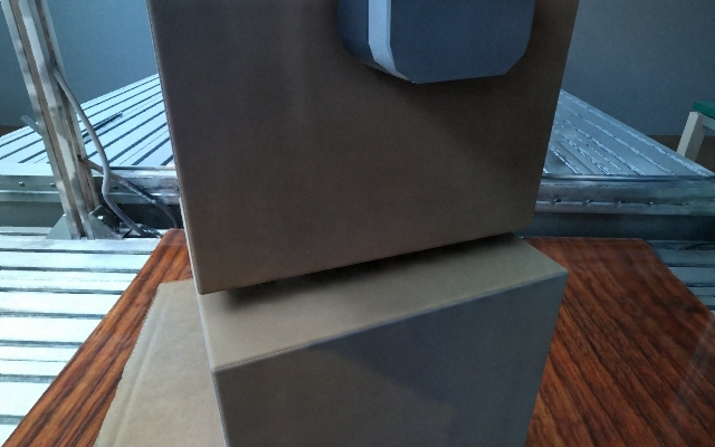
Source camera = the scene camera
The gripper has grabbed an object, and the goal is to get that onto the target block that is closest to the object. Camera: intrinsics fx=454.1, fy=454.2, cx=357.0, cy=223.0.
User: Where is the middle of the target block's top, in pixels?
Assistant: (346, 227)
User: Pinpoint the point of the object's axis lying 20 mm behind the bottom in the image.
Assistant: (328, 99)
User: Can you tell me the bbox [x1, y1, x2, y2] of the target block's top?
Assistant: [177, 161, 573, 372]
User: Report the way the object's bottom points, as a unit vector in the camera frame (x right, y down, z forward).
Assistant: [-0.02, 0.89, 0.46]
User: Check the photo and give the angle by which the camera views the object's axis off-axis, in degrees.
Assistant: 66
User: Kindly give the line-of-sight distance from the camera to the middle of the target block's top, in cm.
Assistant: 9.2 cm
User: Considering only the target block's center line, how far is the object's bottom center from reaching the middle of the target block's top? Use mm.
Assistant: 3.3 mm
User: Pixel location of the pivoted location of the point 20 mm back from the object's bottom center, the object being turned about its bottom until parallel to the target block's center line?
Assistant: (327, 99)
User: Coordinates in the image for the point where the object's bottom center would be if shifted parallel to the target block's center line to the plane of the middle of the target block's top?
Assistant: (330, 205)
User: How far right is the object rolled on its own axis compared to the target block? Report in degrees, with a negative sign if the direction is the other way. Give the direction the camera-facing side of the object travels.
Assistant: -1
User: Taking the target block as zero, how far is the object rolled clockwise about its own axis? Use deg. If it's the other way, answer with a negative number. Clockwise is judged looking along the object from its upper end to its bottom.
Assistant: +1
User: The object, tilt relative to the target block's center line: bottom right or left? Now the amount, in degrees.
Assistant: 1° left
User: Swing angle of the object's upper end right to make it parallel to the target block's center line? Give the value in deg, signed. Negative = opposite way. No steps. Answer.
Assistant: -1
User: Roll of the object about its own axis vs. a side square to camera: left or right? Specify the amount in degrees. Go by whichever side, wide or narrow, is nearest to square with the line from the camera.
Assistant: 19° right
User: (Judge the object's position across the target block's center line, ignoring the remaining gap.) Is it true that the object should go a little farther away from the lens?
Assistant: No
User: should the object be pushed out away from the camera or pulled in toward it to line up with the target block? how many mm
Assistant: pulled in toward the camera, 10.5 mm
